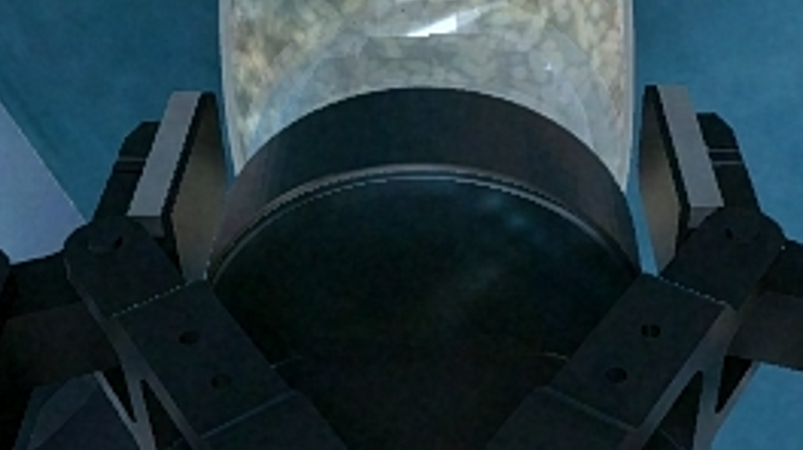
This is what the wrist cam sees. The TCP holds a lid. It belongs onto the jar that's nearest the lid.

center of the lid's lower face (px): [427, 259]
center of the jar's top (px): [433, 237]
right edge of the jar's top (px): [625, 238]
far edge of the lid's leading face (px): [426, 402]
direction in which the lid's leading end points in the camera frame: [-0.01, -0.59, 0.81]
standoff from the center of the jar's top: 2 mm
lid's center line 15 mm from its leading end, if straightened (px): [426, 327]
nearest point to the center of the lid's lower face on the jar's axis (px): [432, 247]
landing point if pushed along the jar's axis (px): [427, 249]
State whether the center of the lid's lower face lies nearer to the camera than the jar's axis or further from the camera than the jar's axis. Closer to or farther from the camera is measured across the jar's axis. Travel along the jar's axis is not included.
further
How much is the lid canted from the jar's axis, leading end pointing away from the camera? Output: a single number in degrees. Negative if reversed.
0
